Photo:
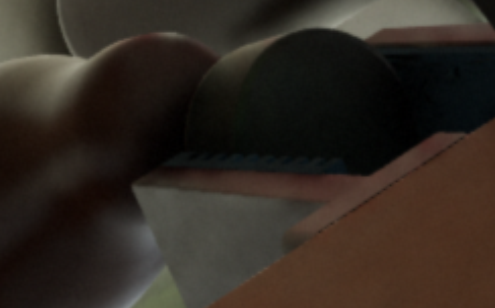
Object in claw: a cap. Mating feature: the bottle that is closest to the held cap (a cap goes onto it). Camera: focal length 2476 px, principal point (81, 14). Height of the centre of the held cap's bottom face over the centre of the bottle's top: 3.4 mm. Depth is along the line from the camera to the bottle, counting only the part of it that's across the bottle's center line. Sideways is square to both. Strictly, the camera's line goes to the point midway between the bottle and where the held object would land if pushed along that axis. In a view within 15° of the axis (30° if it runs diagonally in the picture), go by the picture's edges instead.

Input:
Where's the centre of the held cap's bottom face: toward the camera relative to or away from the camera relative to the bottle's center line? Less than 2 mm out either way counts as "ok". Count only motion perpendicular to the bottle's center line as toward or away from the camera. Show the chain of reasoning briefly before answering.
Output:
Leading end at (274, 149), bottle at (180, 109)
Gap along the axis ≈ 3.4 mm
Pushed straight on, it lands at (264, 155)
Its miss has a component of 49.5 px away from the camera
Scale that way ≈ 5.92 px/mm
Offset = 49.5 / 5.92 = 8.4 mm
So: away

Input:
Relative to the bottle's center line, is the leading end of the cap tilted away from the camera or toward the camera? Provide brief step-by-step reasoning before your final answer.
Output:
If it were straight, the cap would be seen about 31° from end-on
It's seen about 35° from end-on
Its back end leans 35 - 31 = 4° away from the camera, so its leading end points toward the camera
So: toward

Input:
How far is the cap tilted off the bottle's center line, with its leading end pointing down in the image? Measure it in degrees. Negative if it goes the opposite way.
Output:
-9

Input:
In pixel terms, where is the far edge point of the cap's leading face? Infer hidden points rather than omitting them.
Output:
(350, 103)

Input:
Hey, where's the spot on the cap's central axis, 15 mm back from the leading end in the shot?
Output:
(334, 135)

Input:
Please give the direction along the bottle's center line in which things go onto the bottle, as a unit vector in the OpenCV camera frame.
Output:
[-0.38, 0.29, 0.88]

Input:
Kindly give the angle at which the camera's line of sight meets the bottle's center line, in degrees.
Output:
29°

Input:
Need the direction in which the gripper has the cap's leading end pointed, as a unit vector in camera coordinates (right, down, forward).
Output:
[-0.49, 0.18, 0.85]

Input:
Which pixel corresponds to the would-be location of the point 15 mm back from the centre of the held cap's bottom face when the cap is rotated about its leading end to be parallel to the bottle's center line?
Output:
(322, 123)
